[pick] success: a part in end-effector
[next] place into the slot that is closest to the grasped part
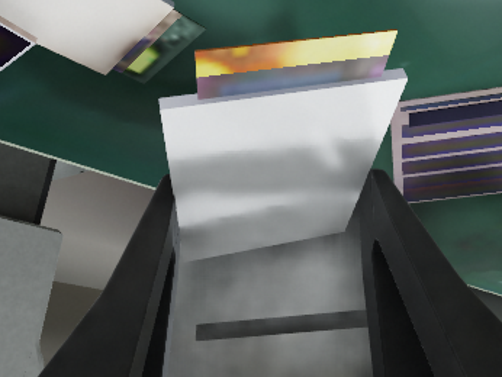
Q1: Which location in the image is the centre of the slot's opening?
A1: (280, 325)
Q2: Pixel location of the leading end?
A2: (265, 242)
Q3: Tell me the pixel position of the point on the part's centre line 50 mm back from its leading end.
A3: (284, 133)
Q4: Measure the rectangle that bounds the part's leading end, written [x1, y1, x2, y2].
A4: [184, 224, 342, 262]
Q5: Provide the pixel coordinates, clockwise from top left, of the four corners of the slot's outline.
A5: (196, 324), (369, 309), (371, 326), (195, 341)
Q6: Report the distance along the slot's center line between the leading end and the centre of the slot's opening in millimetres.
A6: 7.0 mm
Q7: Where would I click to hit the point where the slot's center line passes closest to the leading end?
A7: (274, 318)
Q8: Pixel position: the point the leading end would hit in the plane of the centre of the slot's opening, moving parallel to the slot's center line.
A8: (271, 251)
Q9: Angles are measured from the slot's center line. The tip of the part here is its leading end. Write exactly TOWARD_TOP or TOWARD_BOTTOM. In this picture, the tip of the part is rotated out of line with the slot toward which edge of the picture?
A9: TOWARD_BOTTOM
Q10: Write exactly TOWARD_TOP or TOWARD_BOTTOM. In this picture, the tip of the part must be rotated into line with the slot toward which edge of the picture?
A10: TOWARD_TOP
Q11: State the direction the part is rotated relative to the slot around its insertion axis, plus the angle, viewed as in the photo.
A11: counterclockwise, 12°
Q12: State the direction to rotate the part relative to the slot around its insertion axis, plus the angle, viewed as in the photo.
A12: clockwise, 12°
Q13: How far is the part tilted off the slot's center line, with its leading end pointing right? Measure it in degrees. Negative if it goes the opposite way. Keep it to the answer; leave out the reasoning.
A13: -18
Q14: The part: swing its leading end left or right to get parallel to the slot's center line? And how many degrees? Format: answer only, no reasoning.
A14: Right, 18 deg
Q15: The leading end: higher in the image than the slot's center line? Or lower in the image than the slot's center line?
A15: Higher
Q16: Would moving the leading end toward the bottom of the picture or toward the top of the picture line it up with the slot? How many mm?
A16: Down, 19.8 mm
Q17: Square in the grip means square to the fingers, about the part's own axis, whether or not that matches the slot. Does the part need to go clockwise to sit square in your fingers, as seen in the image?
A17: Yes
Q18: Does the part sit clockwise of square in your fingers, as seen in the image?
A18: No
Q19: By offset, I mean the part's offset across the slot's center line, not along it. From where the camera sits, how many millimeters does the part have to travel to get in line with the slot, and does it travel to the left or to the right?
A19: 2.5 mm, to the right
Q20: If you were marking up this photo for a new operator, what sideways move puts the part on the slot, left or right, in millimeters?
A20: Right, 2.5 mm
